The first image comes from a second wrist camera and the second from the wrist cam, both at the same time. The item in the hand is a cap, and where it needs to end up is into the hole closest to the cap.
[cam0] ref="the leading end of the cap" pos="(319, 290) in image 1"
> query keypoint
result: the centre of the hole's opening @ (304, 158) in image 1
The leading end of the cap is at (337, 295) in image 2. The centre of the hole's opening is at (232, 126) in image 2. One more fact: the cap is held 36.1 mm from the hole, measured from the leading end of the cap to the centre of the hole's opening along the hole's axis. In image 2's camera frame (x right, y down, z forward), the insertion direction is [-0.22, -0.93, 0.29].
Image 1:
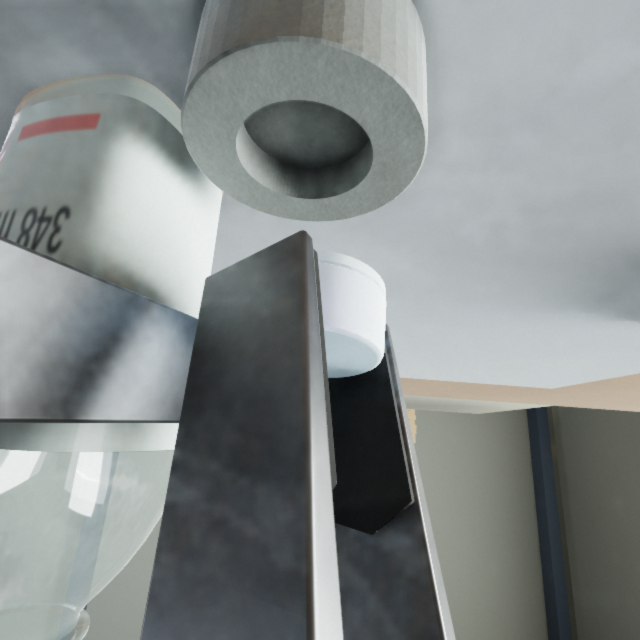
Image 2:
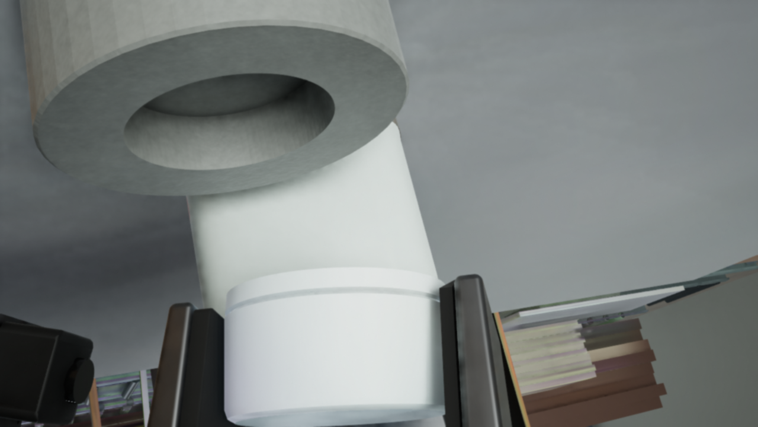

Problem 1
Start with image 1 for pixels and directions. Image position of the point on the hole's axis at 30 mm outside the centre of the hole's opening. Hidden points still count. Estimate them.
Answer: (296, 251)
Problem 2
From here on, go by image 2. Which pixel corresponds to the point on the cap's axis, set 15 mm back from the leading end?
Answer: (340, 384)
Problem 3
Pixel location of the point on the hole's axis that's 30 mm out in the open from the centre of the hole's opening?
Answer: (261, 280)
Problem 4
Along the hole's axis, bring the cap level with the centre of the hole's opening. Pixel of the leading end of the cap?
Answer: (296, 107)
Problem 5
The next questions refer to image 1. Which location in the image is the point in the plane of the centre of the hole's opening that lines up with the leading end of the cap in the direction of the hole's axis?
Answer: (327, 183)
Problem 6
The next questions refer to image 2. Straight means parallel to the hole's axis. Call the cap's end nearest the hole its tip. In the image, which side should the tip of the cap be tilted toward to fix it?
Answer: Left
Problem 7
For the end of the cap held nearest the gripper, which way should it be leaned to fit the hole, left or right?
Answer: right
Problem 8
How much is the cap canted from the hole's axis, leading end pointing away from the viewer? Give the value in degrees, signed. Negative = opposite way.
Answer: 1
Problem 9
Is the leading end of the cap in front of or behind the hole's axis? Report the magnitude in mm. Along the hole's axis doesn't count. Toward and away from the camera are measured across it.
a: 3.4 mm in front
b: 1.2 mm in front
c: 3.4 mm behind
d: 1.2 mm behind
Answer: a
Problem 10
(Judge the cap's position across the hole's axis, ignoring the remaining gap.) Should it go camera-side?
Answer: No.
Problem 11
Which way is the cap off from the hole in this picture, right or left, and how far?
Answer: Right, 12.3 mm
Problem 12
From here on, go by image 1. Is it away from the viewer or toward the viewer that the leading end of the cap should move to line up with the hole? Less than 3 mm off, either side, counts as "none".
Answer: Toward
